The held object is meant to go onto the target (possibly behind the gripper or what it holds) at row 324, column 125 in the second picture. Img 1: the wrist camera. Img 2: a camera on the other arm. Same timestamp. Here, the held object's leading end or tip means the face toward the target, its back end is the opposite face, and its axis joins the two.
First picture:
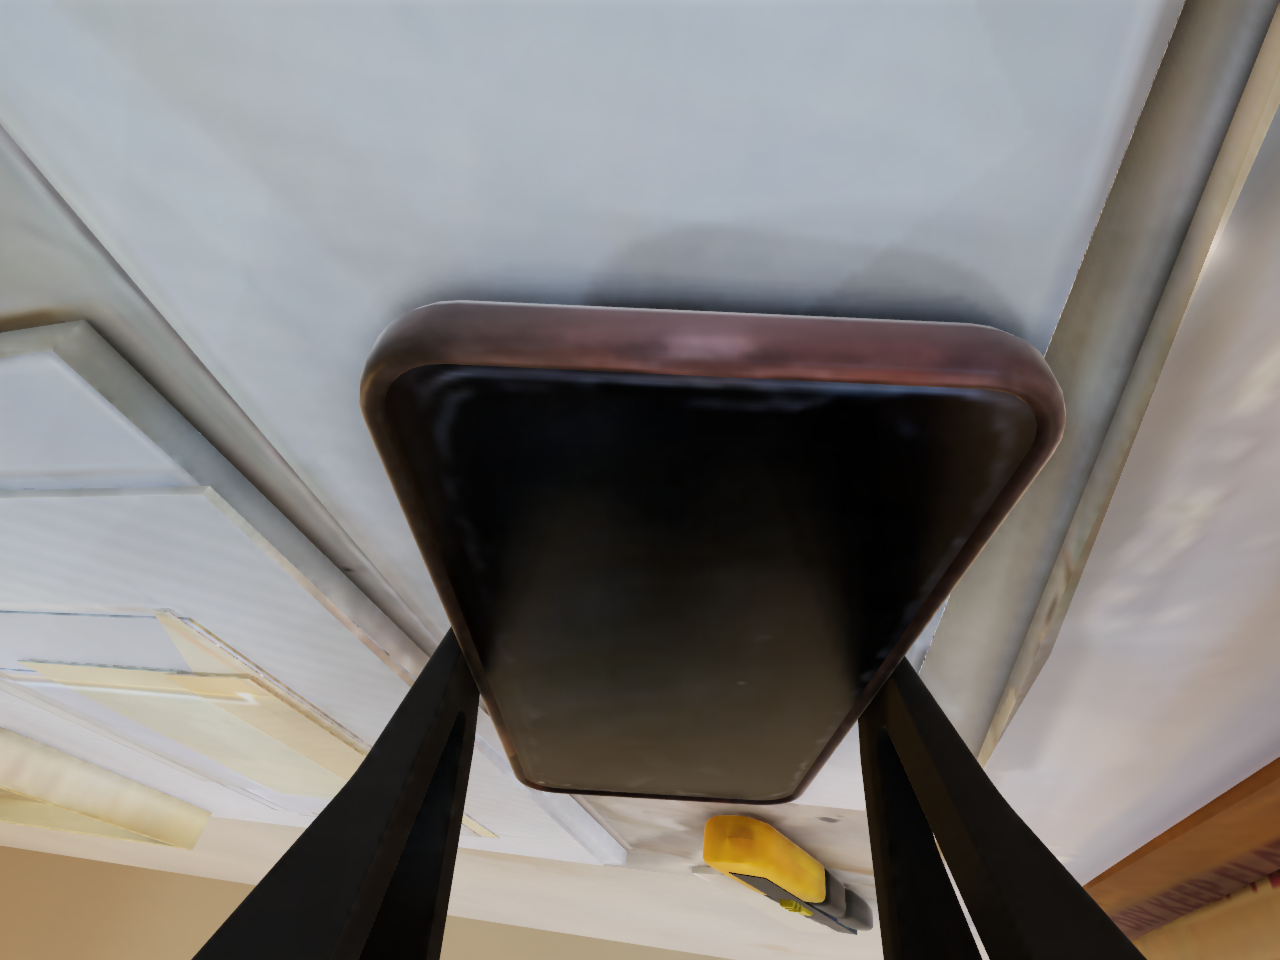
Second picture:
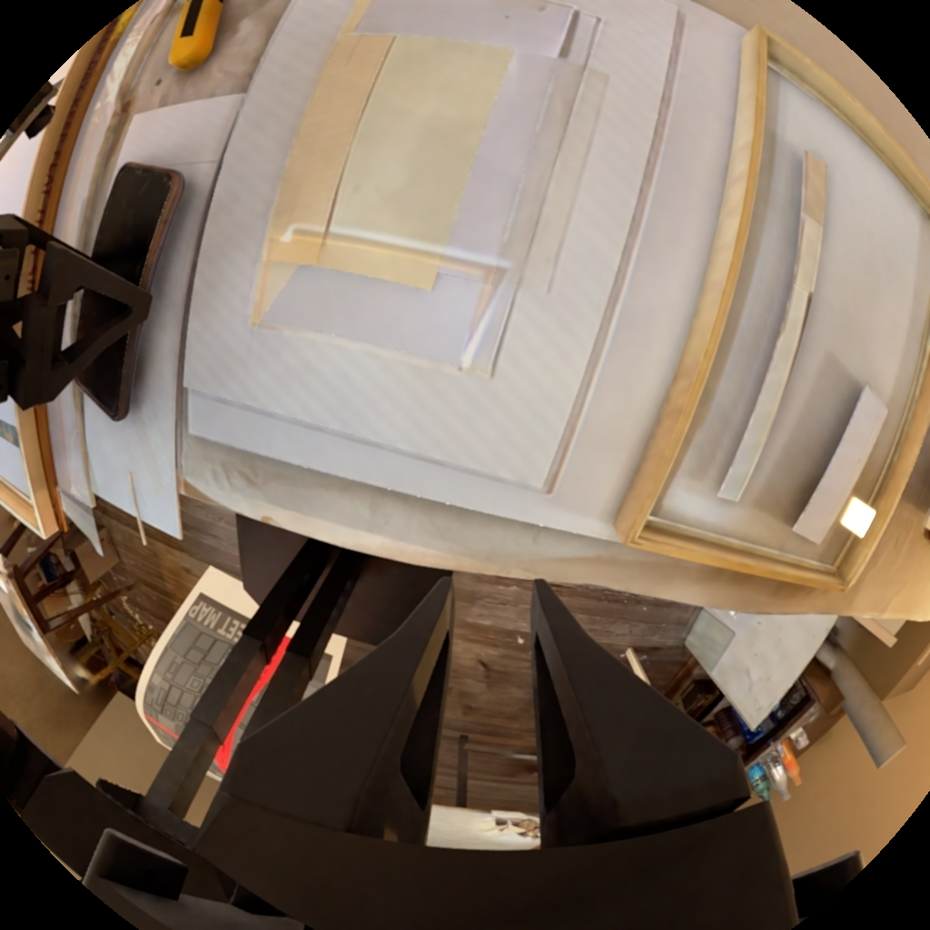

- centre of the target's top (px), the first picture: [635, 554]
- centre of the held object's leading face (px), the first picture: [673, 640]
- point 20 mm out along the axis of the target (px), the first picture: [615, 664]
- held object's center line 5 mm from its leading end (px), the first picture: [672, 665]
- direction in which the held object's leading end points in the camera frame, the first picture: [0.05, -0.76, 0.64]
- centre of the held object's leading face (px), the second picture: [119, 289]
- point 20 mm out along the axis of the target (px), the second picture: [101, 328]
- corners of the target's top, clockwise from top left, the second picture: [130, 114], [248, 92], [182, 544], [92, 492]
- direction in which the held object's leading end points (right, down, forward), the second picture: [0.15, -0.33, 0.93]
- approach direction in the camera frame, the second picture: [0.07, -0.37, 0.93]
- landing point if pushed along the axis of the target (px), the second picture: [125, 289]
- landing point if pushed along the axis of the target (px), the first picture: [675, 617]

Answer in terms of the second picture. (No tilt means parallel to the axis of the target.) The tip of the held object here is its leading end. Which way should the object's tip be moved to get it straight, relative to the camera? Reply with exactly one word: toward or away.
away

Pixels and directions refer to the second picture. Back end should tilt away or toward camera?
toward

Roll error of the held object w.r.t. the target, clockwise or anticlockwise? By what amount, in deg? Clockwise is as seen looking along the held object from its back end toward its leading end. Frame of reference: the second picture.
11° clockwise

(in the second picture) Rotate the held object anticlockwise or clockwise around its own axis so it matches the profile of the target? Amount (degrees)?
11° anticlockwise

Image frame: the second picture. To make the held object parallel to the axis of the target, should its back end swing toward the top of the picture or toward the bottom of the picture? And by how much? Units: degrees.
1° down

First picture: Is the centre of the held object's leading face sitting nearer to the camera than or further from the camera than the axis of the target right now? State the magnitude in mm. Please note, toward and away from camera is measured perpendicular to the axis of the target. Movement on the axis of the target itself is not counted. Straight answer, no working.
20 mm further

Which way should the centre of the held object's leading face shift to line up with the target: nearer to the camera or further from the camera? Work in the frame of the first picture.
nearer
